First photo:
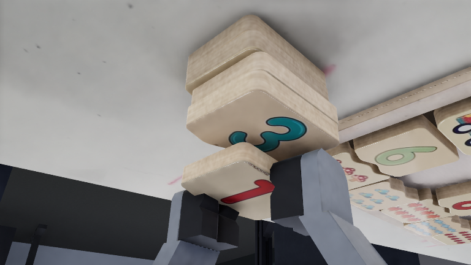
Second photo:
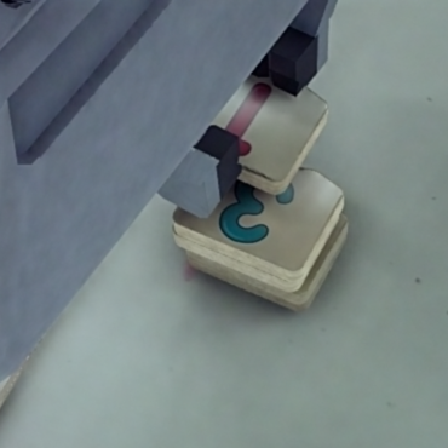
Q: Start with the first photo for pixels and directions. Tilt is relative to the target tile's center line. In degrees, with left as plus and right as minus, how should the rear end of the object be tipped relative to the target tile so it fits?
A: -2.0°
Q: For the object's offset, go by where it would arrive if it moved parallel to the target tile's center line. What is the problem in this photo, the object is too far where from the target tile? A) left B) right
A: A
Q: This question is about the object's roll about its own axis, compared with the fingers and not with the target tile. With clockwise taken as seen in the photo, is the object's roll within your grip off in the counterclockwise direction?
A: Yes
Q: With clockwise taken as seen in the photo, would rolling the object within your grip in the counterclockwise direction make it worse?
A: Yes
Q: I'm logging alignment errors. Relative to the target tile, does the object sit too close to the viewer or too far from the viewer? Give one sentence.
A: It sits too far from the viewer.
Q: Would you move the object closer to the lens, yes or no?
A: Yes
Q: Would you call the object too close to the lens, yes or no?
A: No
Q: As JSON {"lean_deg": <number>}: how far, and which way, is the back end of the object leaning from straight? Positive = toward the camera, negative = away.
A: {"lean_deg": 4.0}
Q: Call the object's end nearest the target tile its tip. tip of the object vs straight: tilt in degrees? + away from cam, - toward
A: +4.0°
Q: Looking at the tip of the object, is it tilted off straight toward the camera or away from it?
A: Away
